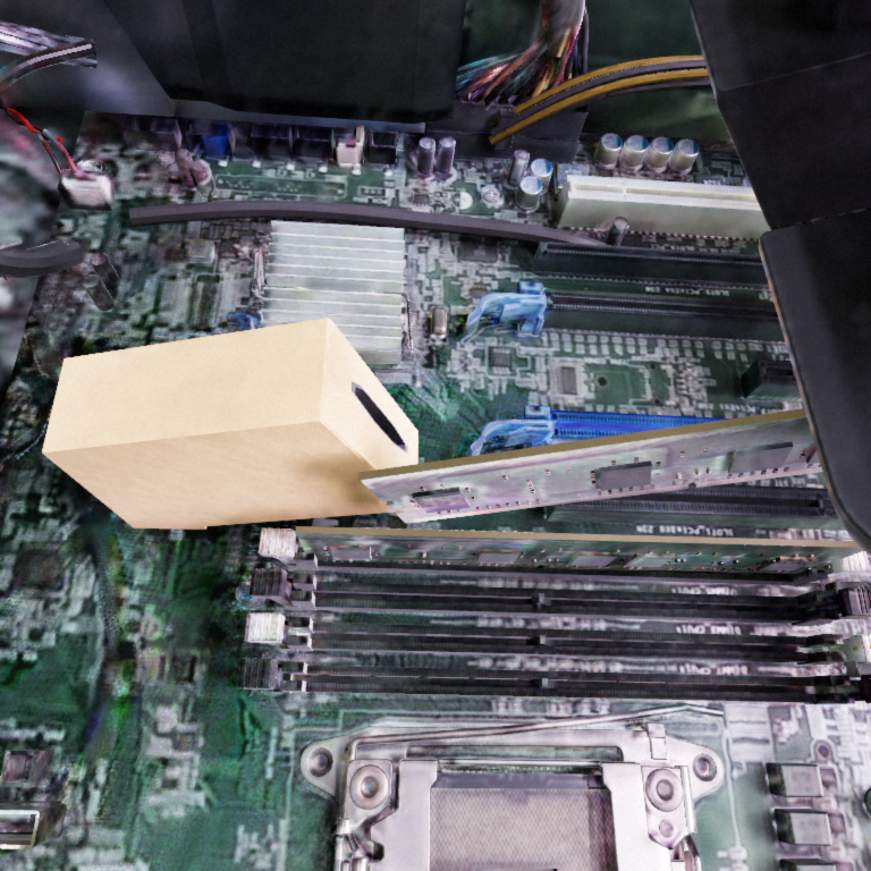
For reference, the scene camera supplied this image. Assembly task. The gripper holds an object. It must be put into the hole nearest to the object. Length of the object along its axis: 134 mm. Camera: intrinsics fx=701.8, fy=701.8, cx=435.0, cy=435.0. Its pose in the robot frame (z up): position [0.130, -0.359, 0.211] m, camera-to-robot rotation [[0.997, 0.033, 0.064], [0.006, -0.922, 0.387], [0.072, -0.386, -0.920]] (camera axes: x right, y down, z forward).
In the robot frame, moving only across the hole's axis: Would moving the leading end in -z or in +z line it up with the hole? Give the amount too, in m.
-z, 0.0020 m

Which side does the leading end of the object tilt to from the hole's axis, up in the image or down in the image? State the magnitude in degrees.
Down, 3 degrees

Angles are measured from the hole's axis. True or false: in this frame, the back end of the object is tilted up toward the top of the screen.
True

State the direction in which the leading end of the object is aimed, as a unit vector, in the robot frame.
[-0.95, -0.06, -0.31]

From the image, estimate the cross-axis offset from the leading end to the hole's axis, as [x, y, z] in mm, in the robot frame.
[0.7, 18.7, -2.0]

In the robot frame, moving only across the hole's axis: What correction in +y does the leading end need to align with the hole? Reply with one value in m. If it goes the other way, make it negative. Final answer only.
0.0187

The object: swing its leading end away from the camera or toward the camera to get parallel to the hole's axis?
Away

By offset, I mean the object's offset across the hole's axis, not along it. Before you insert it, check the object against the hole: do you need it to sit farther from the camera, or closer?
Farther

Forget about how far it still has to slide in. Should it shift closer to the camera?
No

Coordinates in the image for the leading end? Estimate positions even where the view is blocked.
[384, 500]

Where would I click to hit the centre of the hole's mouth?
[382, 421]

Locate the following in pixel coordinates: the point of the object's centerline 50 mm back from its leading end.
[637, 466]

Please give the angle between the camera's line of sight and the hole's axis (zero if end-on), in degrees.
71 degrees

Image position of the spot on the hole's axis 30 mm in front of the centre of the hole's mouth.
[520, 406]

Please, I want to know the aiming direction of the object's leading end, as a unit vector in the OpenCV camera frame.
[-0.97, 0.15, 0.20]

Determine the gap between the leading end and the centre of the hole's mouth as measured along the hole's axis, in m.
0.0018 m

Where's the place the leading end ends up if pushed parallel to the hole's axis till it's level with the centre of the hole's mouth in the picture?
[375, 501]

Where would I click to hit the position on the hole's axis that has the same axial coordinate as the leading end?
[390, 420]
